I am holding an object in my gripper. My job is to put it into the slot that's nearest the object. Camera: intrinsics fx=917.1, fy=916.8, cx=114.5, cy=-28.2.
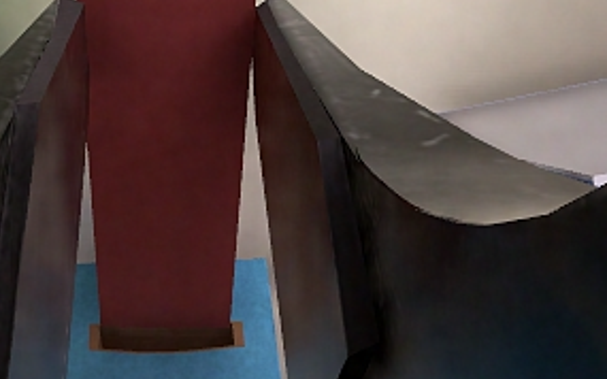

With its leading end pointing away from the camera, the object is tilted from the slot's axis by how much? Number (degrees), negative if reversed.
-7
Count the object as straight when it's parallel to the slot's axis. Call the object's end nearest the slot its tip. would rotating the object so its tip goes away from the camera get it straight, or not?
yes
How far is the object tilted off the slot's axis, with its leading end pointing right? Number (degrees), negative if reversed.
-1
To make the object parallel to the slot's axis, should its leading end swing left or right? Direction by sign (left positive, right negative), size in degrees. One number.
-1
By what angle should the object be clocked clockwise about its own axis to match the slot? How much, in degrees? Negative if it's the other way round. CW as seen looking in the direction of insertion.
-1
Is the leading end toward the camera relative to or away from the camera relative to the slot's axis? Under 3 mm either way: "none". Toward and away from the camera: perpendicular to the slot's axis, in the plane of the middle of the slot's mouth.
none
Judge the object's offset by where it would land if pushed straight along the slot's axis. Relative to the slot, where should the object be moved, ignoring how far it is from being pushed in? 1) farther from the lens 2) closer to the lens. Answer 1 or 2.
2
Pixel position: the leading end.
[165, 319]
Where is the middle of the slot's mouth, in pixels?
[165, 337]
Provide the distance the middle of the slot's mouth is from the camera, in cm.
21.2 cm
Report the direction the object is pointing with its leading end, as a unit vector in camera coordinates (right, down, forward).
[0.04, 0.81, 0.59]
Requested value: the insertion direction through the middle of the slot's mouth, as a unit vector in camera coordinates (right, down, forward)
[0.06, 0.73, 0.68]
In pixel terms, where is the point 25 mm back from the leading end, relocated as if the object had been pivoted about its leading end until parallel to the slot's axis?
[162, 259]
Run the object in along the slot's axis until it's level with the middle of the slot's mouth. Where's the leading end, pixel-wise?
[165, 328]
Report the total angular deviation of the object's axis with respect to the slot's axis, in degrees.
7
